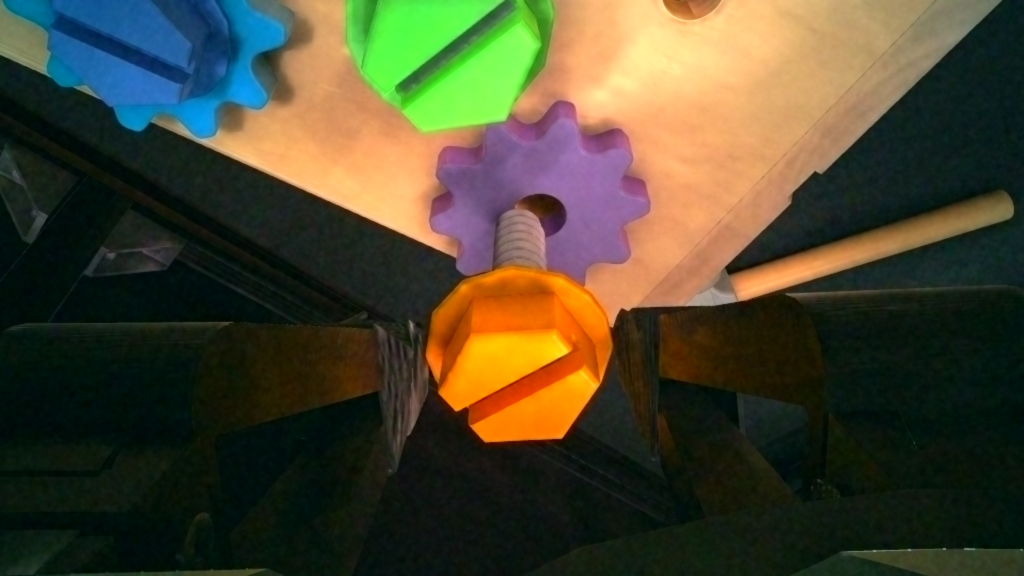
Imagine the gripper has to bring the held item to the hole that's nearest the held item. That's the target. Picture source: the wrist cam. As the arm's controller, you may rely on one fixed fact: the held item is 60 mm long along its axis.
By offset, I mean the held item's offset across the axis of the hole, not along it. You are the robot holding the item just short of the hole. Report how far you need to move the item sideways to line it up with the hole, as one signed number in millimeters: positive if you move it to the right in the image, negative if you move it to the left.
+5 mm

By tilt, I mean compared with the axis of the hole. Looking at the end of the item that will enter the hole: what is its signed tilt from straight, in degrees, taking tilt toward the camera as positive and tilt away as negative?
-10°

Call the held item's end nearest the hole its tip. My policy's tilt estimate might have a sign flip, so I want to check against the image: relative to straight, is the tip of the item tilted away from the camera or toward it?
The tip is tilted away from the camera.

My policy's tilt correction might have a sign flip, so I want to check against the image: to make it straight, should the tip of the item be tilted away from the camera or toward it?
The tip should be tilted toward the camera.
